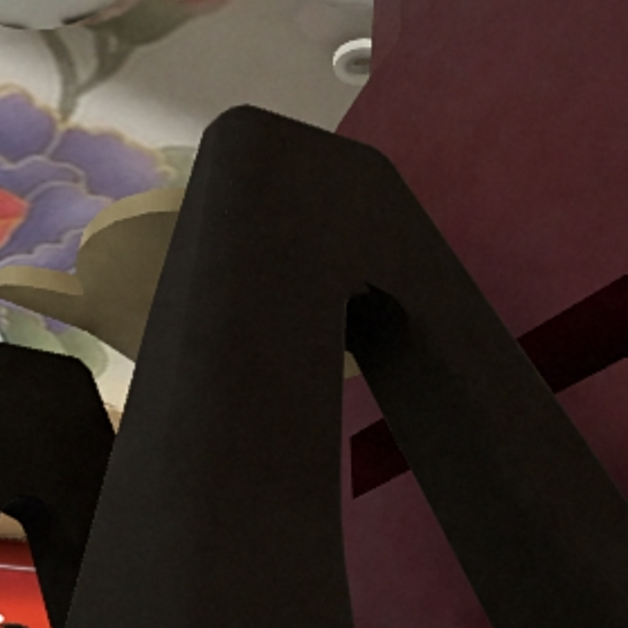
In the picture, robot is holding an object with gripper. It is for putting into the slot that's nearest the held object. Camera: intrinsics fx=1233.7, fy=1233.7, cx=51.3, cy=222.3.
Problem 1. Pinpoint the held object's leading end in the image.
(350, 368)

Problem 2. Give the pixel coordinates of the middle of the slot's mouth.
(502, 383)

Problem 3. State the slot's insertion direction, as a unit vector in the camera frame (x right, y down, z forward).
[0.91, 0.30, 0.29]

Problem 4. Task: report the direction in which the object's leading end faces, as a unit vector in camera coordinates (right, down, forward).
[0.83, 0.42, 0.36]

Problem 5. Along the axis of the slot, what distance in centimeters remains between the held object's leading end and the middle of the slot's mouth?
1.13 cm

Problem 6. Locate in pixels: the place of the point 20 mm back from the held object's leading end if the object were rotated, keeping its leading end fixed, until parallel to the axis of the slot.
(155, 306)

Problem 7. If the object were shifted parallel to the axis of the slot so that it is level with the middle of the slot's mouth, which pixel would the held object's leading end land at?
(452, 400)

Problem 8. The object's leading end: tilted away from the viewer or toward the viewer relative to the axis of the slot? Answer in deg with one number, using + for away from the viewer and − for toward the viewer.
+5

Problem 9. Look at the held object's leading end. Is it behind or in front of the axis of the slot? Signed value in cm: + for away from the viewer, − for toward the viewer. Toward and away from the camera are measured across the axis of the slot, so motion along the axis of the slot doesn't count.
+0.61

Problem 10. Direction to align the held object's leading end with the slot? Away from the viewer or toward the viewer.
Toward

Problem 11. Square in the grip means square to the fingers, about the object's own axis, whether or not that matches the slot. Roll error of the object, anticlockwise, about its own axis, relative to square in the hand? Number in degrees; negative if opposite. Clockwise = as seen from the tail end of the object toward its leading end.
-13

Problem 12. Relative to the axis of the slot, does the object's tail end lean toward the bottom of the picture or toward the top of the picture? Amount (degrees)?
Up, 8 degrees

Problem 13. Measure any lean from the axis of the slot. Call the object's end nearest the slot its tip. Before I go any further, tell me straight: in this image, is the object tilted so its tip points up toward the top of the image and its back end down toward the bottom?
No

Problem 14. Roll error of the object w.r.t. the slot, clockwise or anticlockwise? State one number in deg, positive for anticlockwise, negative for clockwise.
-13
